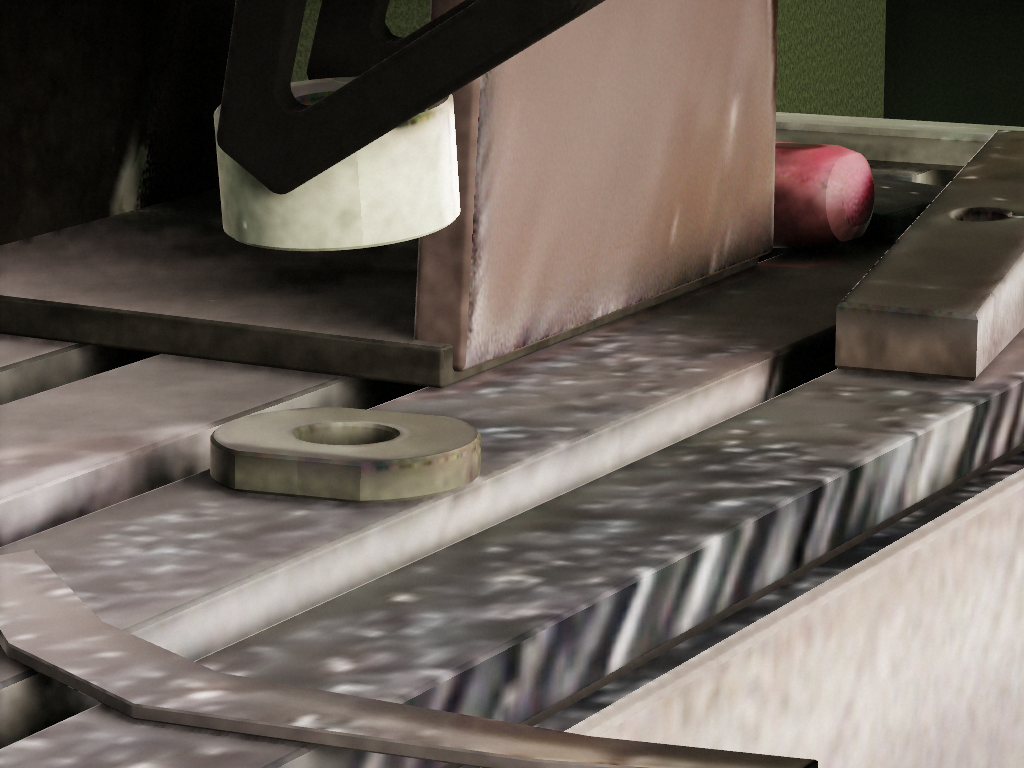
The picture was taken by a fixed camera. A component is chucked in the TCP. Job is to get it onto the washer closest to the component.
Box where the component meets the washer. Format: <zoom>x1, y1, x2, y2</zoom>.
<zoom>80, 100, 610, 630</zoom>
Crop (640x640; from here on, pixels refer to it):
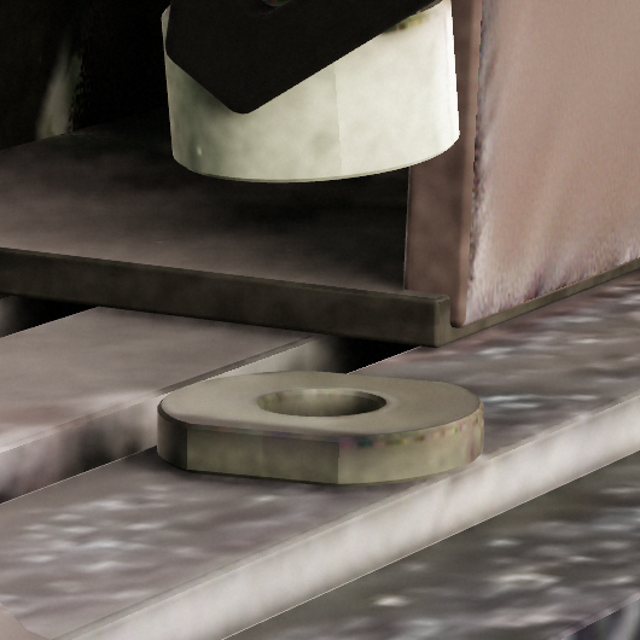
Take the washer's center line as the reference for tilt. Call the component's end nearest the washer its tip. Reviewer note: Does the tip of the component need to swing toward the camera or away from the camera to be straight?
The tip needs to swing 5° toward the camera.
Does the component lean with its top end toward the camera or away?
toward
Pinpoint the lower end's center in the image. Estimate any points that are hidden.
[316, 146]
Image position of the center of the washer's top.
[321, 402]
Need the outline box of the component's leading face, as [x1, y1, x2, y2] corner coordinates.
[174, 111, 459, 183]
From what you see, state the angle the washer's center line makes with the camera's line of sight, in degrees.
78°
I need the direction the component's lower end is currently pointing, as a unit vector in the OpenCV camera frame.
[0.06, 0.96, 0.28]
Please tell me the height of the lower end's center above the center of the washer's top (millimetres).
36.7 mm
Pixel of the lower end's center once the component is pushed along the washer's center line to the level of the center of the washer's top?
[317, 402]
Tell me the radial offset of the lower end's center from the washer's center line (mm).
0.5 mm
